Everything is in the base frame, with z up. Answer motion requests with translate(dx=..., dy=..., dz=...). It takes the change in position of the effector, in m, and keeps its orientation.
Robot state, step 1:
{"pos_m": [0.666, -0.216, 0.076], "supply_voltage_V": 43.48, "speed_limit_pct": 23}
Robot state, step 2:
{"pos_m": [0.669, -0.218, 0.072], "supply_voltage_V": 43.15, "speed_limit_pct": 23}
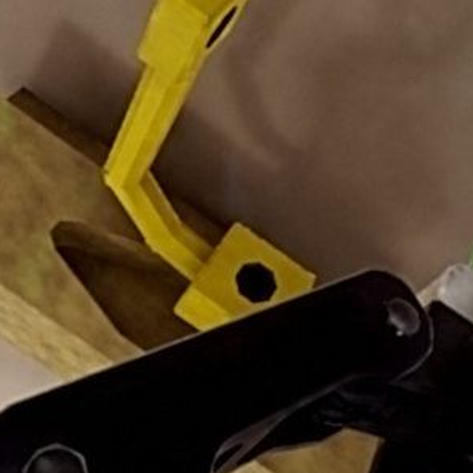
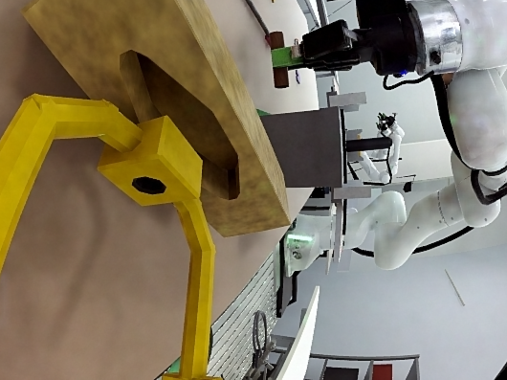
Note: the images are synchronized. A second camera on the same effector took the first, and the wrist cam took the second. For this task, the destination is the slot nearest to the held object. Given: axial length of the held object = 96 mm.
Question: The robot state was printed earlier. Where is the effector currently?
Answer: [0.669, -0.218, 0.072]
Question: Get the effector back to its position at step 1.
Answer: translate(dx=-0.003, dy=0.002, dz=0.004)
